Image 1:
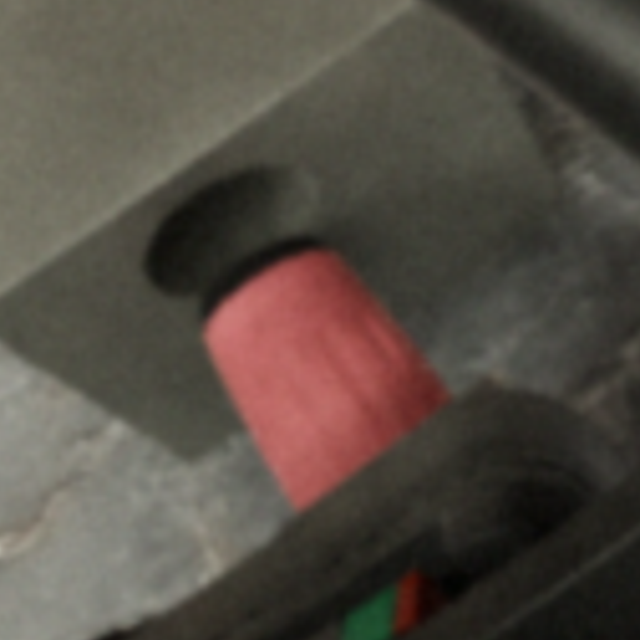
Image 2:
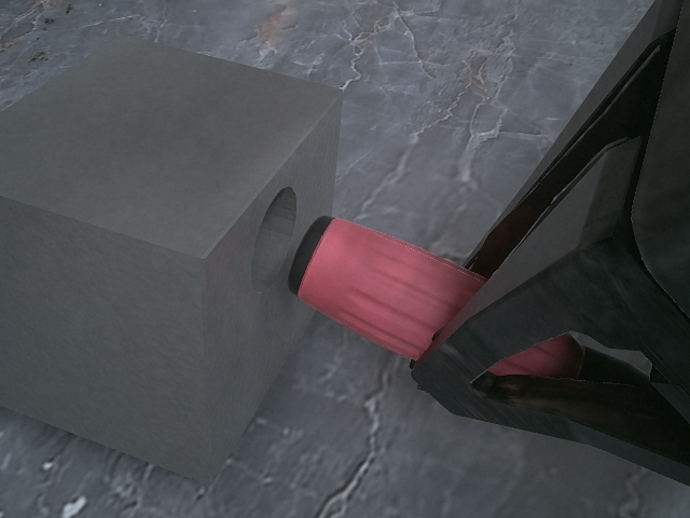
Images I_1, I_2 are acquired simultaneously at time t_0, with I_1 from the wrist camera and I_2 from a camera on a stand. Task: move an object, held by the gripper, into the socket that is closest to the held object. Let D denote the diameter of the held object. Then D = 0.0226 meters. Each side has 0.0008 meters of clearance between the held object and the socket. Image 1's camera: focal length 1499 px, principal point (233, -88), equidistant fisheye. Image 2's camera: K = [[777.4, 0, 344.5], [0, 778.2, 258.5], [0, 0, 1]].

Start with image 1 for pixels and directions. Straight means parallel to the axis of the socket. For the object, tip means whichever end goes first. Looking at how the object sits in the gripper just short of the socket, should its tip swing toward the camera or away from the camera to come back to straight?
Its tip should swing 11° away from the camera.

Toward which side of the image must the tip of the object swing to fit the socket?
Right

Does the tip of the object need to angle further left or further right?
Further right

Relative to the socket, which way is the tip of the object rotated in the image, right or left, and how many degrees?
Left, 2 degrees
